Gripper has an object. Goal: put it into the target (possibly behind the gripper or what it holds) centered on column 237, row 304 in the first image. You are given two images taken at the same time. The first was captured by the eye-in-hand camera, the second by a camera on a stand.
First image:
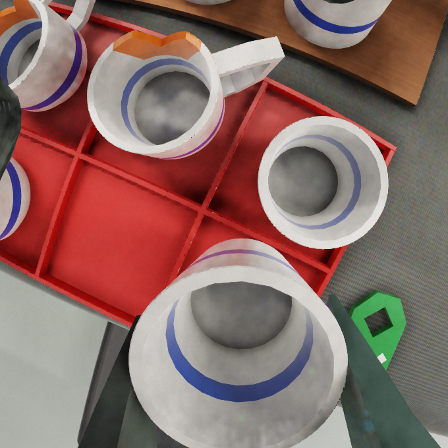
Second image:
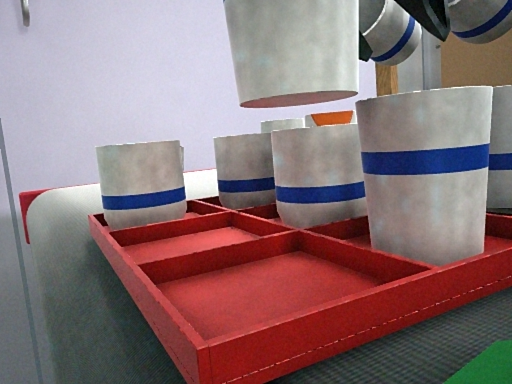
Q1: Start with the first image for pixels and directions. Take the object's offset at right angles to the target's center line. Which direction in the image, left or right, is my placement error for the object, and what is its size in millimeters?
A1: Right, 1.9 mm

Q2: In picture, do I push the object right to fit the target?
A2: No

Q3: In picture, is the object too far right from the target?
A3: Yes

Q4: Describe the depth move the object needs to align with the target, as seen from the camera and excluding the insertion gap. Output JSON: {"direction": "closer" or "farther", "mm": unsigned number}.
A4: {"direction": "farther", "mm": 24.0}
